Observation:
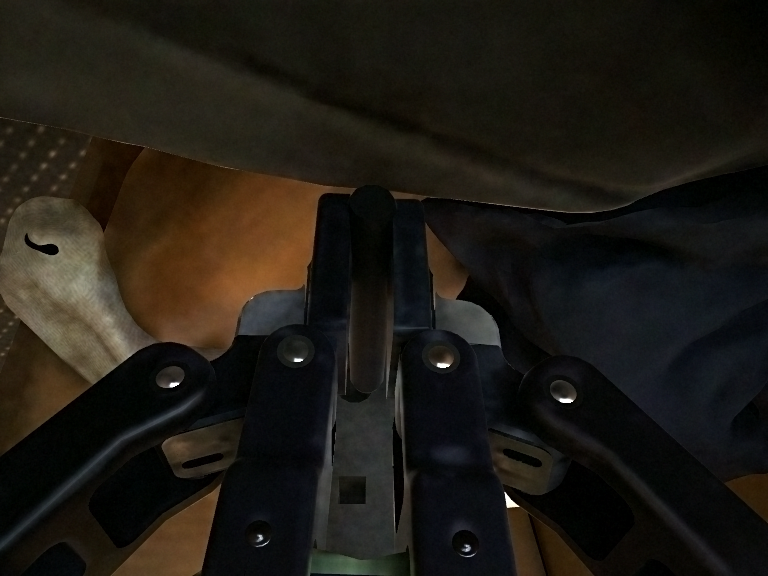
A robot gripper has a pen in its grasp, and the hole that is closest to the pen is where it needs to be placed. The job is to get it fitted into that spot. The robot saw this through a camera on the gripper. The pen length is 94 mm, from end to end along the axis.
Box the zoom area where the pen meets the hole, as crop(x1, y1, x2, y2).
crop(290, 270, 460, 440)
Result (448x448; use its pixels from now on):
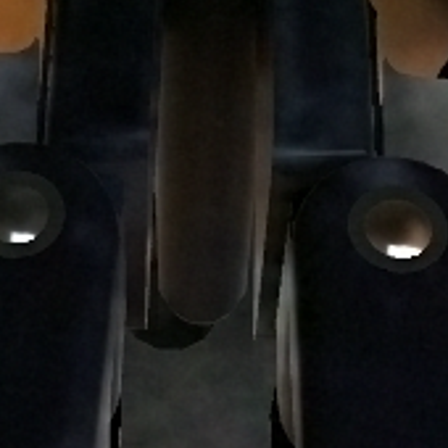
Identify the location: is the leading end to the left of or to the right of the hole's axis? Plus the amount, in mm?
4 mm right
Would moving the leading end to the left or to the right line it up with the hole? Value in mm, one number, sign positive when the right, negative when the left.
-4
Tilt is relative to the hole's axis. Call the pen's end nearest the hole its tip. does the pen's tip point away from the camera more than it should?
yes
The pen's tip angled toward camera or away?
away
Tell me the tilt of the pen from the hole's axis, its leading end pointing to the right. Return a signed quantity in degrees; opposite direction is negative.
0.4
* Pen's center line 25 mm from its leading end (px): [204, 208]
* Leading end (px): [202, 291]
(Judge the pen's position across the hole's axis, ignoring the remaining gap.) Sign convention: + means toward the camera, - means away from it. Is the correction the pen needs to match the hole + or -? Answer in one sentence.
The correction is -.
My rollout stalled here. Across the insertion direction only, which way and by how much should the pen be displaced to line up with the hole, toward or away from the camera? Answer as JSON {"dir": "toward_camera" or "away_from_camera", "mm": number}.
{"dir": "away_from_camera", "mm": 3}
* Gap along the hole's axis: 9 mm
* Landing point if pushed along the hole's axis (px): [200, 325]
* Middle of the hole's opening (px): [170, 307]
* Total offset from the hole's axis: 5 mm
